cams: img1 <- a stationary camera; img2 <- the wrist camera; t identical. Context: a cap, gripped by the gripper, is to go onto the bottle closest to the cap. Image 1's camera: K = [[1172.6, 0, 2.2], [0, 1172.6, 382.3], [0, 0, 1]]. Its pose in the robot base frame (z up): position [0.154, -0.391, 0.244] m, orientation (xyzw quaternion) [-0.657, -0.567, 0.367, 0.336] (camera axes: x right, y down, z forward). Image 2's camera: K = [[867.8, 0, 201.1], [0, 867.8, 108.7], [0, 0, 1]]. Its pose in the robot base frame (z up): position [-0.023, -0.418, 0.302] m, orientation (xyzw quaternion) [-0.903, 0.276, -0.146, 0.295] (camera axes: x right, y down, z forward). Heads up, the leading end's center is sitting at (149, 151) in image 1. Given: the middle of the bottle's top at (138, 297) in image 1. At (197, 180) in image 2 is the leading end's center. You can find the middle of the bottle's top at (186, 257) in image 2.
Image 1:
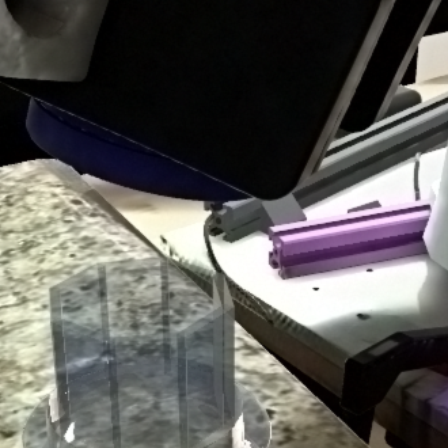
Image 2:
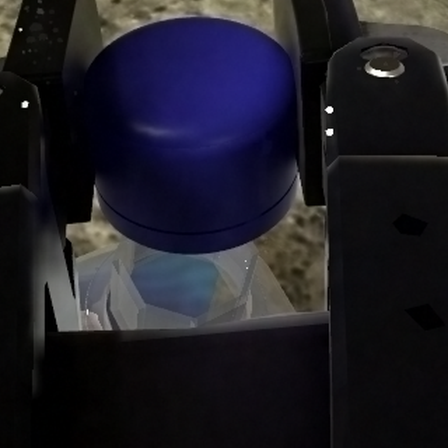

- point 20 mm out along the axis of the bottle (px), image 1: (131, 143)
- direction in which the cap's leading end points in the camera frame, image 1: [-0.19, 0.85, 0.49]
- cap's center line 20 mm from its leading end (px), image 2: (188, 68)
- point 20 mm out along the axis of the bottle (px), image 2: (198, 190)
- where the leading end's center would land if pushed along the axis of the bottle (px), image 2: (185, 245)
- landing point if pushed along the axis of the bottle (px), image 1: (155, 299)
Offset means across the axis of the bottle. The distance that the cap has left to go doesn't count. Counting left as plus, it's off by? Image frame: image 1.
-2 mm
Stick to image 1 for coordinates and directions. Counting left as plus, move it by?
2 mm
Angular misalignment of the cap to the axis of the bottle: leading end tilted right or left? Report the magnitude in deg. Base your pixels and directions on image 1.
left, 17 degrees
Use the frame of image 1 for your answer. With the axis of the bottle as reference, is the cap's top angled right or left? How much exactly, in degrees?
right, 17 degrees
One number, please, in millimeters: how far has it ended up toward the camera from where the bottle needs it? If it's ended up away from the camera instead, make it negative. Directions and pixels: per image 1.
+1 mm
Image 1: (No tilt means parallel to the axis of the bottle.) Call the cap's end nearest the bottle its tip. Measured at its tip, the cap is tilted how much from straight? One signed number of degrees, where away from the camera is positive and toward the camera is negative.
-2°
